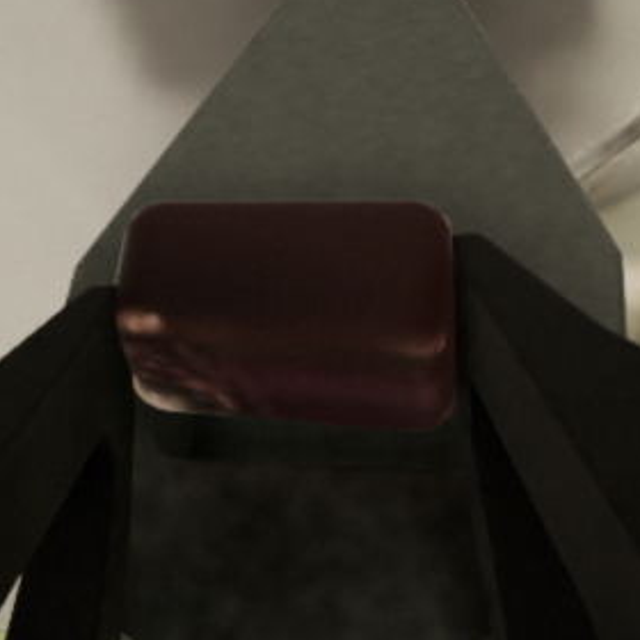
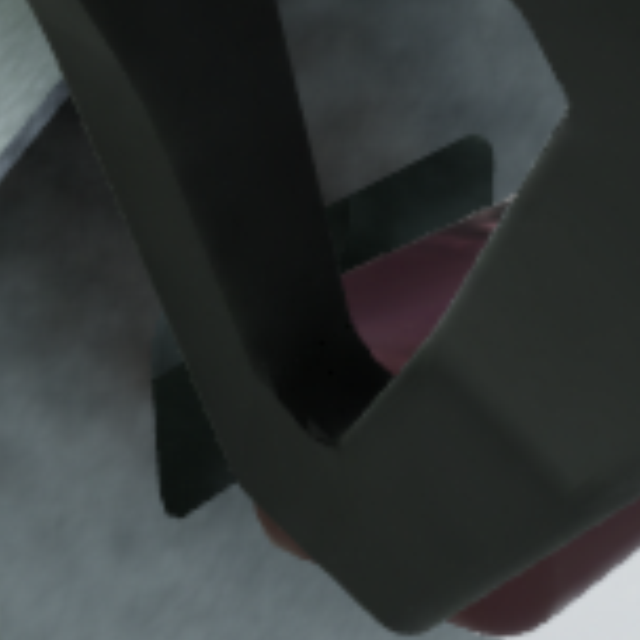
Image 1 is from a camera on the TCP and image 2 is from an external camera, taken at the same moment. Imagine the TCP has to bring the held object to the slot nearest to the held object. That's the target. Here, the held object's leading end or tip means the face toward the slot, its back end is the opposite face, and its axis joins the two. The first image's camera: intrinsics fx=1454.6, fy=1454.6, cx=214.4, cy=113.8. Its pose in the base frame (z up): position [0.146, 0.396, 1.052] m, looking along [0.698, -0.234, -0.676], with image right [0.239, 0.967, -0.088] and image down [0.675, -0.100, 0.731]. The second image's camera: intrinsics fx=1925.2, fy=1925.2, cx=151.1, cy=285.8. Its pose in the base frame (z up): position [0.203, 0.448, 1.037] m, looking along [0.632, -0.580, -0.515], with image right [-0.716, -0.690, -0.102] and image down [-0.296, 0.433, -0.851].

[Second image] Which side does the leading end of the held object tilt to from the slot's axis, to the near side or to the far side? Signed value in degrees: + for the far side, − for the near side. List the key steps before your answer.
If it were straight, the held object would be seen about 58° from end-on
It's seen about 51° from end-on
Its back end leans 58 - 51 = 7° to the near side, so its leading end points to the far side
Answer: 7
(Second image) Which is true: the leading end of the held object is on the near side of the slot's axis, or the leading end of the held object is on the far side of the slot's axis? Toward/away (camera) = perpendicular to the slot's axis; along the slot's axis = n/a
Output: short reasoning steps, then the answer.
The second image: leading end at [395, 344], slot at [337, 310]
The first image: leading end at [298, 361], slot at [315, 396]
Let g be the gap along the axis, d the offset away from the second image's camera, and s the offset downward in the second image
s ≈ 0.7 mm
In the second image it looks 4.3 mm out along the axis: 0.83 g + 0.56 d = 4.3
In the first image it looks -0.5 mm across the axis (right is positive): -0.51 d + 0.86 s = -0.5
Solving: g = 3.7 mm, d = 2.2 mm
Answer: Far side
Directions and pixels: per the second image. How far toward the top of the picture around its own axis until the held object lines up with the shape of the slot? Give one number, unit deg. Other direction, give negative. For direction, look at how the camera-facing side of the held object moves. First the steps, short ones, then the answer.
Across its leading end, its midline runs from [383, 239] to [407, 445]
Matched to the slot, that would run from [380, 241] to [410, 443]
So it's rolled about 2° toward the top of the picture
Answer: -2
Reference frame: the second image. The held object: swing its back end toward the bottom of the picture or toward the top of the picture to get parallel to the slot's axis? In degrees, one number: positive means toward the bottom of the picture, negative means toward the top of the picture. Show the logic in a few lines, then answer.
Leading end at [395, 344]
10 mm back along its center line: [521, 371]
If it were straight, that would be at [525, 395]
The difference has a component of 20.9 px toward the top of the picture
At about 16.39 px/mm, that's 20.9 / 16.39 = 1.3 mm
Its back end leans asin(1.3 / 10) = 7° that way, so its leading end points toward the bottom of the picture
Answer: 7
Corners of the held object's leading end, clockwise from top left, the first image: [166, 292], [456, 303], [446, 438], [142, 418]
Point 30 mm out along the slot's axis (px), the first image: [251, 214]
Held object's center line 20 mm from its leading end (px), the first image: [257, 274]
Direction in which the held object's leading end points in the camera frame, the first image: [0.24, 0.53, 0.81]
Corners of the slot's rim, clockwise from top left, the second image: [146, 300], [496, 110], [489, 318], [161, 532]
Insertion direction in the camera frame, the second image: [-0.72, -0.30, 0.63]
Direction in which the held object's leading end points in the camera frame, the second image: [-0.68, -0.15, 0.72]
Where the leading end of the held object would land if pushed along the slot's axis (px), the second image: [350, 326]
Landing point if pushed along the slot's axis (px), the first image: [306, 381]
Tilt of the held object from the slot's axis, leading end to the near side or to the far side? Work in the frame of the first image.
Far side
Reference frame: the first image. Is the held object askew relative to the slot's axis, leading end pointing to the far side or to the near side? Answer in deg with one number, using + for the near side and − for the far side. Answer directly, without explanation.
-10
